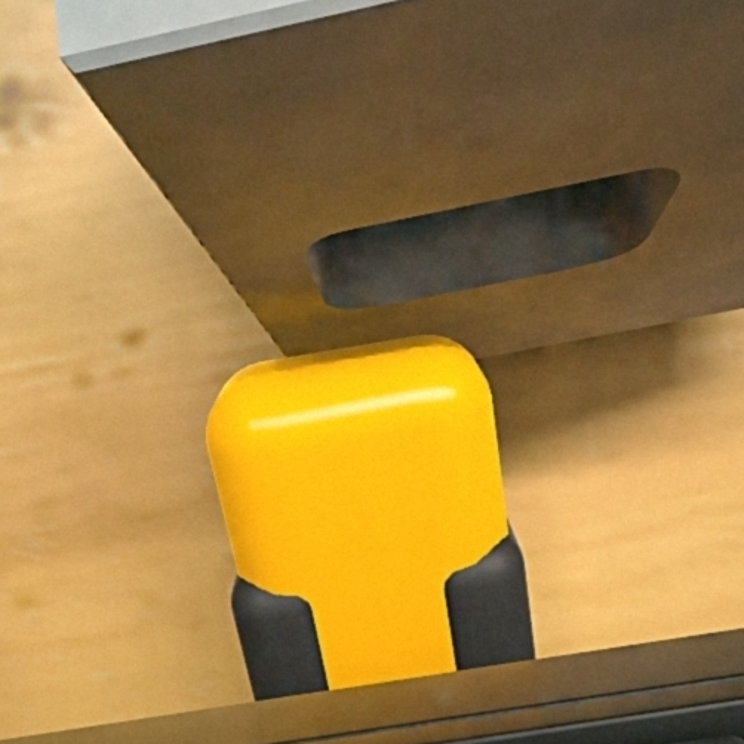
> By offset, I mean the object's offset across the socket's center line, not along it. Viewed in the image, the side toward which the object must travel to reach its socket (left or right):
Right
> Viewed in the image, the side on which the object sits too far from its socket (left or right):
Left
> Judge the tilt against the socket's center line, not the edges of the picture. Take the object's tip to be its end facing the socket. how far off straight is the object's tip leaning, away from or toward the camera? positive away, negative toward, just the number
-31°
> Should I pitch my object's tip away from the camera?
Yes.
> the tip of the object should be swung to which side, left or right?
left
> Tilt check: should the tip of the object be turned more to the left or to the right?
left
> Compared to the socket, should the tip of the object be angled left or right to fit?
Left.
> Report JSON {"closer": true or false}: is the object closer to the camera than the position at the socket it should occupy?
{"closer": false}
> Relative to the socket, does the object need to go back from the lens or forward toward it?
Forward toward the lens, 8.0 mm.
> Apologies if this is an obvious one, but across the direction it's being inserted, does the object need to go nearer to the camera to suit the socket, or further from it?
nearer
